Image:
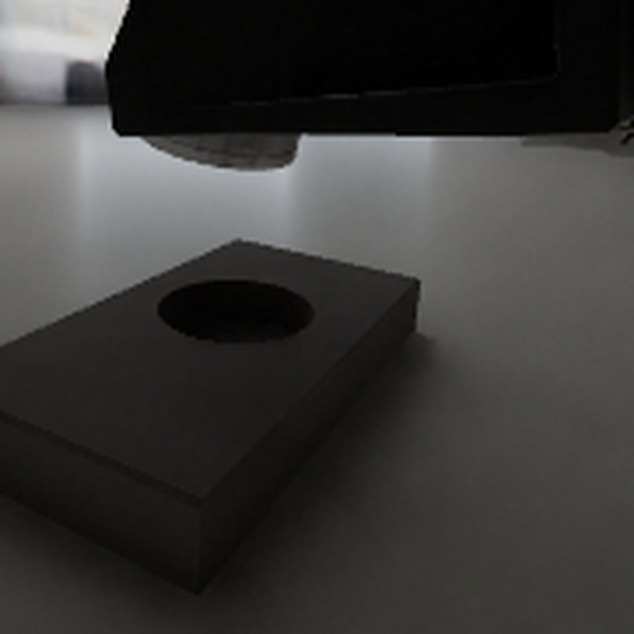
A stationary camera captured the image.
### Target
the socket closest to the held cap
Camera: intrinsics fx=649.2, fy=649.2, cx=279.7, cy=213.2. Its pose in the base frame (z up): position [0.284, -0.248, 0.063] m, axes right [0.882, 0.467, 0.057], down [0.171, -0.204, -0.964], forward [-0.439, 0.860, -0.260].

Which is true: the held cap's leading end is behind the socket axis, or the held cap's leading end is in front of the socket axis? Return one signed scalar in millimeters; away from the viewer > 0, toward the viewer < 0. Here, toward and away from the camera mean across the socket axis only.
0.5
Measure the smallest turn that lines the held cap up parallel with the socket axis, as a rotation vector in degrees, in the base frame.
[-2, -10, 0]
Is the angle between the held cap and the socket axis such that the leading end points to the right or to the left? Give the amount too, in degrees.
8° left
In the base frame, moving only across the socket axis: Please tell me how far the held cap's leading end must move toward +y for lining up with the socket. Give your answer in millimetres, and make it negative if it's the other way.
2.0
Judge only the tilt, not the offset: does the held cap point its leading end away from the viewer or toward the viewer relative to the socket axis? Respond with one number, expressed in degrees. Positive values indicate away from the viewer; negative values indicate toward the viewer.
8
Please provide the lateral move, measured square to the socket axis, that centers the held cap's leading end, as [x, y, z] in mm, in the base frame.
[4.1, 2.0, 0.0]
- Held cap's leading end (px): x=218, y=141
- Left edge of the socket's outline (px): x=157, y=305
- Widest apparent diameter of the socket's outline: 156 px
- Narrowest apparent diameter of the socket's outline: 63 px
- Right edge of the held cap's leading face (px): x=295, y=155
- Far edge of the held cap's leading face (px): x=221, y=121
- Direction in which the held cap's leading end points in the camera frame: [-0.20, 0.91, 0.37]
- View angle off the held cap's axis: 73°
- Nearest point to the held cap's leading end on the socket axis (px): x=243, y=143
